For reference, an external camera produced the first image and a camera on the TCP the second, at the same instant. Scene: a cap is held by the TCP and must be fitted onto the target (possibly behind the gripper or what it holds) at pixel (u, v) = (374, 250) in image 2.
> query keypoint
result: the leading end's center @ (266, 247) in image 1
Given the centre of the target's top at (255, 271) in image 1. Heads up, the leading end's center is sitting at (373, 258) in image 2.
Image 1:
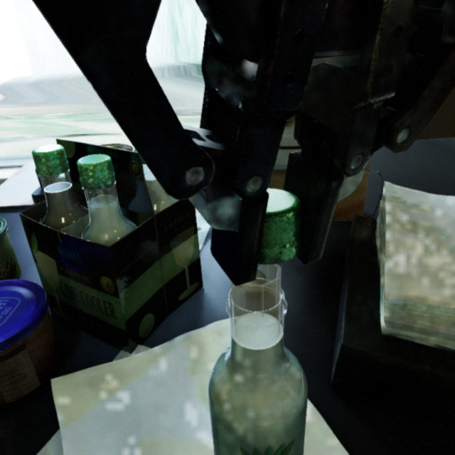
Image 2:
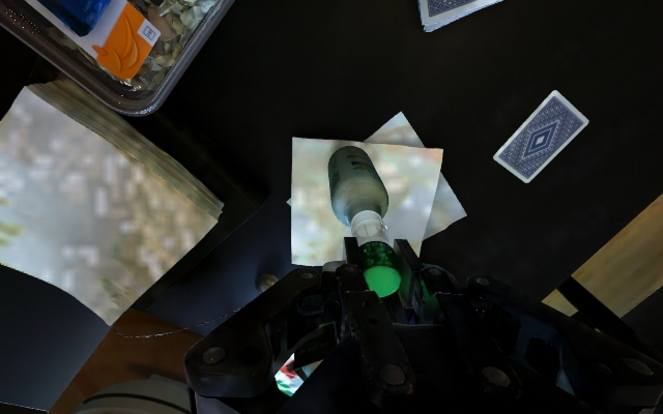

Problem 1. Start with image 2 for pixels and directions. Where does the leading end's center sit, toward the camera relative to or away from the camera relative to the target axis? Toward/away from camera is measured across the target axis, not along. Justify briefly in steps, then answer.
Image 2: leading end at (373, 258), target at (374, 250)
Image 1: leading end at (266, 247), target at (255, 271)
Let g be the gap along the axis, d the offset away from image 2's camera, and s the offset to the right in image 2
s ≈ -1.9 mm
In image 2 it looks 4.2 mm out along the axis: 0.61 g + 0.79 d + 0.01 s = 4.2
In image 1 it looks 4.2 mm across the axis (right is positive): -0.77 d - 0.64 s = 4.2
Solving: g = 11.9 mm, d = -3.9 mm
Final answer: Toward
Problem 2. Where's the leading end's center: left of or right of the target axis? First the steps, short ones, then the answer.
Leading end at (373, 258), target at (374, 250)
Gap along the axis ≈ 11.9 mm
Pushed straight on, it lands at (370, 246)
Its miss has a component of 3.1 px left
Scale that way ≈ 1.61 px/mm
Offset = 3.1 / 1.61 = 1.9 mm
Final answer: Left
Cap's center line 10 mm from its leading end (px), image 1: (266, 223)
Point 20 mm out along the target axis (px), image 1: (255, 227)
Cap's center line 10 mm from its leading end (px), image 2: (376, 269)
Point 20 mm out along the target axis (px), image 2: (380, 271)
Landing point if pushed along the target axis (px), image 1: (266, 272)
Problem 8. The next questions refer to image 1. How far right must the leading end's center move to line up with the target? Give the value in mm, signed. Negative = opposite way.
-4.2
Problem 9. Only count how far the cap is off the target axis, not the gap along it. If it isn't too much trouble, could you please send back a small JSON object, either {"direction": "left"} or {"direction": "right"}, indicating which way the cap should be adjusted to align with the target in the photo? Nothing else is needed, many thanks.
{"direction": "left"}
